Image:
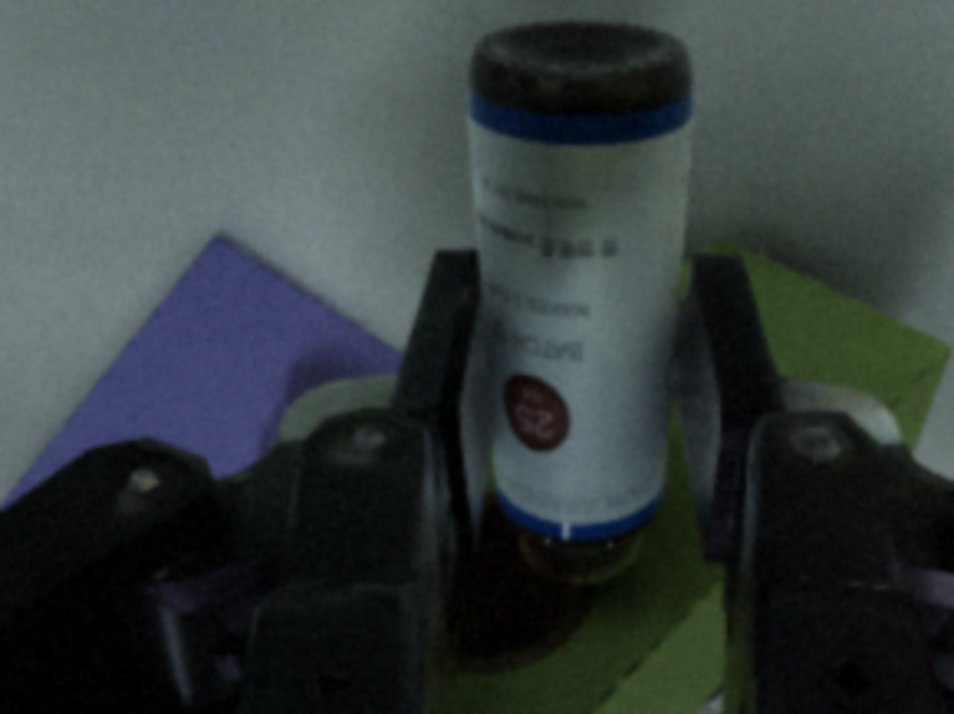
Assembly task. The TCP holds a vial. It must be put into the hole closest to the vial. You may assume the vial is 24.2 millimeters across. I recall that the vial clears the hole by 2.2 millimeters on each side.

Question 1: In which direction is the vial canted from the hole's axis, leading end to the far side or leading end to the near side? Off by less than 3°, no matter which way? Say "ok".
Near side
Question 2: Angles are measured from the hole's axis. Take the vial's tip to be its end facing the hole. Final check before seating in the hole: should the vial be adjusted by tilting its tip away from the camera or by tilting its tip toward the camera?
It should be adjusted by tilting its tip 9° away from the camera.
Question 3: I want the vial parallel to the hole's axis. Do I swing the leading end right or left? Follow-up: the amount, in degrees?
2° right
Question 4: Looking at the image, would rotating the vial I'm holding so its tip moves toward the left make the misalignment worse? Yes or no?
Yes
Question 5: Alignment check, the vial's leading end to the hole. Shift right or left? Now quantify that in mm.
14.5 mm left
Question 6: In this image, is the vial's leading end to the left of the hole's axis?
No
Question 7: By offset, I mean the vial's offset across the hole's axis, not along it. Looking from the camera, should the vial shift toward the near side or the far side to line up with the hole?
Near side
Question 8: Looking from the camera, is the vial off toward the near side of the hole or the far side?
Far side
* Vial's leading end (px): (580, 539)
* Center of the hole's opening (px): (487, 575)
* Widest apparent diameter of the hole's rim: 188 px
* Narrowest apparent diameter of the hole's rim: 150 px
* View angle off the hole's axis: 36°
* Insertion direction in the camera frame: [0.00, 0.67, 0.74]
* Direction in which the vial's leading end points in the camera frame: [-0.01, 0.78, 0.63]
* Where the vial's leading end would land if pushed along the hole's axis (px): (580, 558)
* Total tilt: 9°
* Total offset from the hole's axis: 14.6 mm
